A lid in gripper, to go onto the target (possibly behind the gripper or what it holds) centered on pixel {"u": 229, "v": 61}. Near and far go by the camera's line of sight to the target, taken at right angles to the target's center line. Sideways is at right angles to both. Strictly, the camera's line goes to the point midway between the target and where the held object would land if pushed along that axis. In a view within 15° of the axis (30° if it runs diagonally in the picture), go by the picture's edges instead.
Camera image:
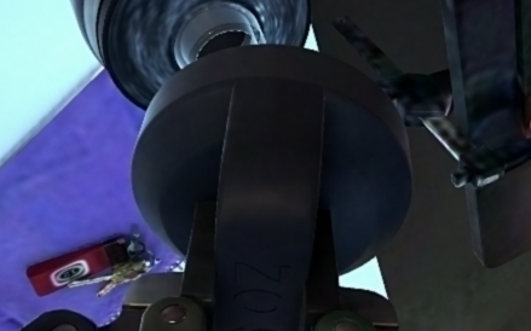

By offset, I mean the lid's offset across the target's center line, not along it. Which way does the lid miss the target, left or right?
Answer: left
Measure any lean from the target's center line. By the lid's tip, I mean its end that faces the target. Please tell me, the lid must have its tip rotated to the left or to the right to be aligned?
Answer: To the left.
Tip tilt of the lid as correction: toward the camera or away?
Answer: As correction, the tip should be tilted 12° toward the camera.
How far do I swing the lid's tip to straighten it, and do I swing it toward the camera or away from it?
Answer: 12°, toward the camera
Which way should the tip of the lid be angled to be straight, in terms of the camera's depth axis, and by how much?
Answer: Toward the camera, 12°
